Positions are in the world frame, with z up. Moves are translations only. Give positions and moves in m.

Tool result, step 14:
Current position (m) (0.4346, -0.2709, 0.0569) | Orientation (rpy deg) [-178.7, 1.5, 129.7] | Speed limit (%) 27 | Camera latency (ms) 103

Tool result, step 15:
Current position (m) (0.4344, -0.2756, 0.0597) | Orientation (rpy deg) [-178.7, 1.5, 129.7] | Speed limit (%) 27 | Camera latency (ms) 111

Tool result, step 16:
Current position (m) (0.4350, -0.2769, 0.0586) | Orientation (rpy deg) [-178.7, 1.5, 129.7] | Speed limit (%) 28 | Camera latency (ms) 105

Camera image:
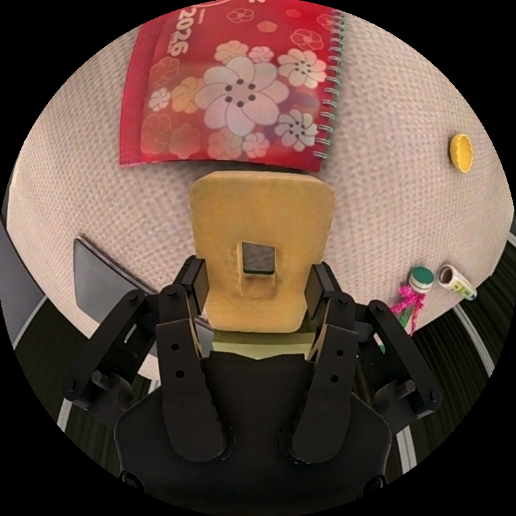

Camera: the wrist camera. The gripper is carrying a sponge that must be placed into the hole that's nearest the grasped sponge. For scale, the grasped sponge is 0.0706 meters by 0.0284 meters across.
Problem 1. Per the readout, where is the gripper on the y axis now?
-0.2769 m

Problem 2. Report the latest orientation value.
[-178.7, 1.5, 129.7]
